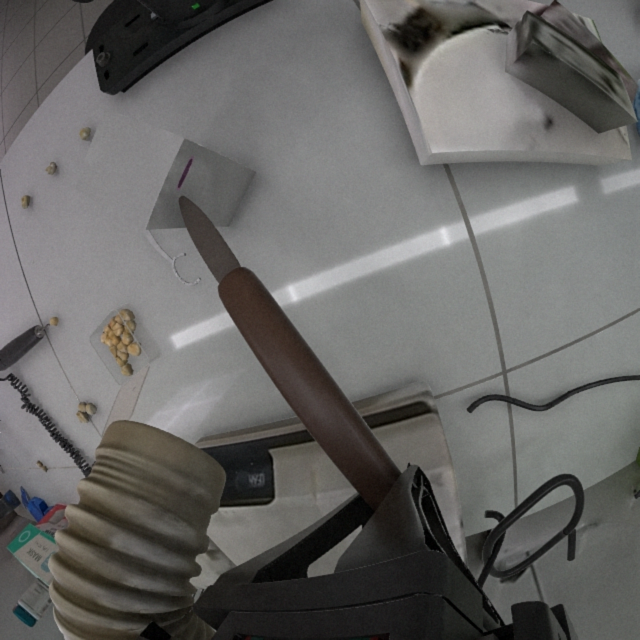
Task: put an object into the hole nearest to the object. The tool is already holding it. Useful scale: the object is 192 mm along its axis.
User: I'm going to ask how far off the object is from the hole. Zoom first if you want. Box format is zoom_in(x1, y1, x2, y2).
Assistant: zoom_in(100, 120, 270, 290)
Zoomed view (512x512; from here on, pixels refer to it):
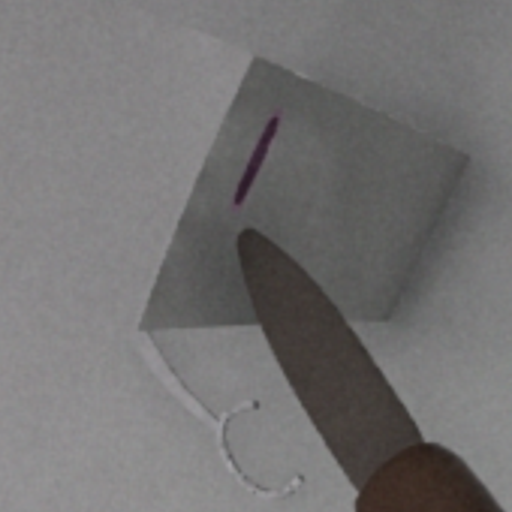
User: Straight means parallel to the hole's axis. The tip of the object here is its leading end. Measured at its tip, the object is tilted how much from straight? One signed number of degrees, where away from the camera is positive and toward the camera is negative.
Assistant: +8°
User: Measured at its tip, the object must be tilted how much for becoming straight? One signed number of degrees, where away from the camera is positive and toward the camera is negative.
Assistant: -8°
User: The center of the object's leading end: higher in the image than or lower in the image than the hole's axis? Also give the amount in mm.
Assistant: Lower, 10 mm
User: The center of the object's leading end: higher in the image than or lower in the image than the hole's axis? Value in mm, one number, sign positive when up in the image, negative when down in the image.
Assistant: -10
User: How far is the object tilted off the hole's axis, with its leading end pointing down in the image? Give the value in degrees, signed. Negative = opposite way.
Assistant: -24
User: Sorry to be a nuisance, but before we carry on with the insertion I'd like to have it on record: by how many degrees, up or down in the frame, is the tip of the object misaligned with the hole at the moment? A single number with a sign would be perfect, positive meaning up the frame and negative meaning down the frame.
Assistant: +24°
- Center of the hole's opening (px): (256, 160)
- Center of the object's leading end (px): (242, 232)
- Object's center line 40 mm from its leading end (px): (383, 455)
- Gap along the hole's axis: 4 mm
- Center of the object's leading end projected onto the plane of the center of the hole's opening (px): (219, 221)
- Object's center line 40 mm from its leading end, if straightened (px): (479, 358)
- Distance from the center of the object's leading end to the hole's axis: 10 mm
